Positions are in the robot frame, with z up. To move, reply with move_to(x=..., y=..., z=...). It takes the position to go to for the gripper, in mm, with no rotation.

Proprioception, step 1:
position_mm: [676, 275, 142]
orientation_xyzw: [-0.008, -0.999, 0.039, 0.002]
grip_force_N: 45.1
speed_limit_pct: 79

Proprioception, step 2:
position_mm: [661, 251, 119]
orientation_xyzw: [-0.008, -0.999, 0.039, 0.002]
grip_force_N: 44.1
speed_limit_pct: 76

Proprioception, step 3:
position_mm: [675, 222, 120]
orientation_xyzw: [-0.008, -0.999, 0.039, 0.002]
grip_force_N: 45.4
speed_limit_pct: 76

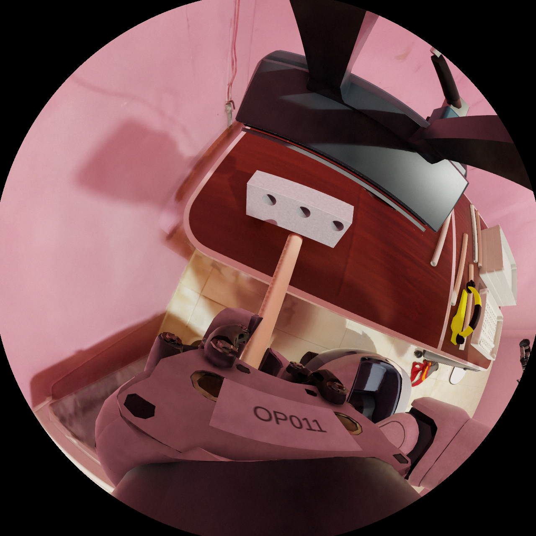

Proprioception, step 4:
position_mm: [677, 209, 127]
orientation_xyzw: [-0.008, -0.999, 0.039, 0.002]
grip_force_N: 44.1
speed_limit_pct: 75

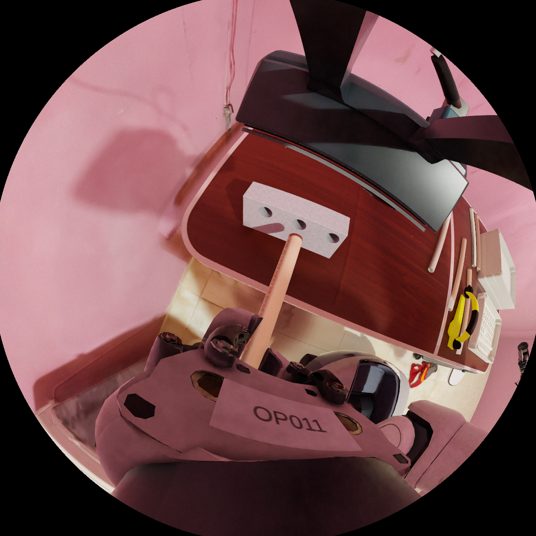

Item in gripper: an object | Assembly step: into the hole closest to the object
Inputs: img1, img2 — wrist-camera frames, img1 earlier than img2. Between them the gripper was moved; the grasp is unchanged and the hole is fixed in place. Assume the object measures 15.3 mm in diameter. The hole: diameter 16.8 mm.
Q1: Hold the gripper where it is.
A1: move_to(x=677, y=209, z=127)
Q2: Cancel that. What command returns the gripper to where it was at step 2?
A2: move_to(x=661, y=251, z=119)
